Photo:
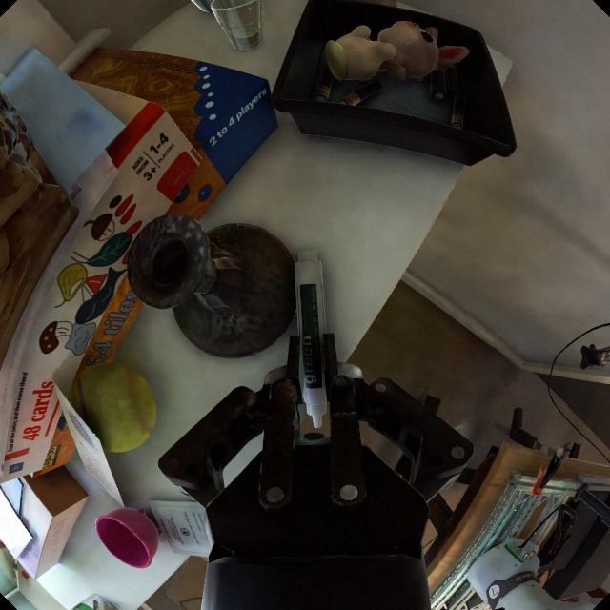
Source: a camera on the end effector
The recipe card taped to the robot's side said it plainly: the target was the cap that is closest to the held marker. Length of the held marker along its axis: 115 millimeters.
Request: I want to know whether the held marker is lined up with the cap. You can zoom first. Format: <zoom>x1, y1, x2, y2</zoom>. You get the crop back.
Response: <zoom>260, 380, 360, 480</zoom>
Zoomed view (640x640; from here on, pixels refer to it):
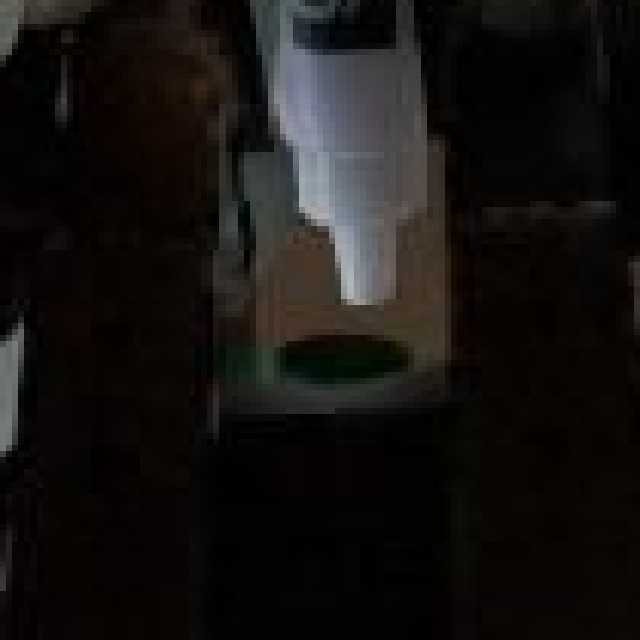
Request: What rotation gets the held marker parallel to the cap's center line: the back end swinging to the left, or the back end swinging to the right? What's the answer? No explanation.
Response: right
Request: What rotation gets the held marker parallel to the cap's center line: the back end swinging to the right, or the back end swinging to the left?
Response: right
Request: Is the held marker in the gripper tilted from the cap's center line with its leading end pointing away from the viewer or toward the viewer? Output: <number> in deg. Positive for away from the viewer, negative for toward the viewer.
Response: 4
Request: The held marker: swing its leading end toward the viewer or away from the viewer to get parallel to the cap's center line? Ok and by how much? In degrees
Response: toward, 4°
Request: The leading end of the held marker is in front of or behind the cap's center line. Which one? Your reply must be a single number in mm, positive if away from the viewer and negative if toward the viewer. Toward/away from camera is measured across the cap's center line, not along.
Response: 2.6
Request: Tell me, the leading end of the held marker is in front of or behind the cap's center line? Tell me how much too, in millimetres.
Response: behind, 2.6 mm
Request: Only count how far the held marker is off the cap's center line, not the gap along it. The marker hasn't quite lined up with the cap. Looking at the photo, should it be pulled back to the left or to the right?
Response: It should be pulled back to the left.
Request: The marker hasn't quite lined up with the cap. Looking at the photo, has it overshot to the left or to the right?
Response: It has overshot to the right.
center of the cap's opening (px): [343, 356]
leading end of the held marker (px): [369, 313]
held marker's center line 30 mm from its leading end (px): [353, 38]
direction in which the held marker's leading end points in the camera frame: [0.06, 1.00, -0.02]
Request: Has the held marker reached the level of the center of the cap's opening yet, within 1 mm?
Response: no
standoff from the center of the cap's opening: 3.9 mm
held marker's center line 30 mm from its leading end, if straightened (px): [374, 33]
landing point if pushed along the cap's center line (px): [368, 347]
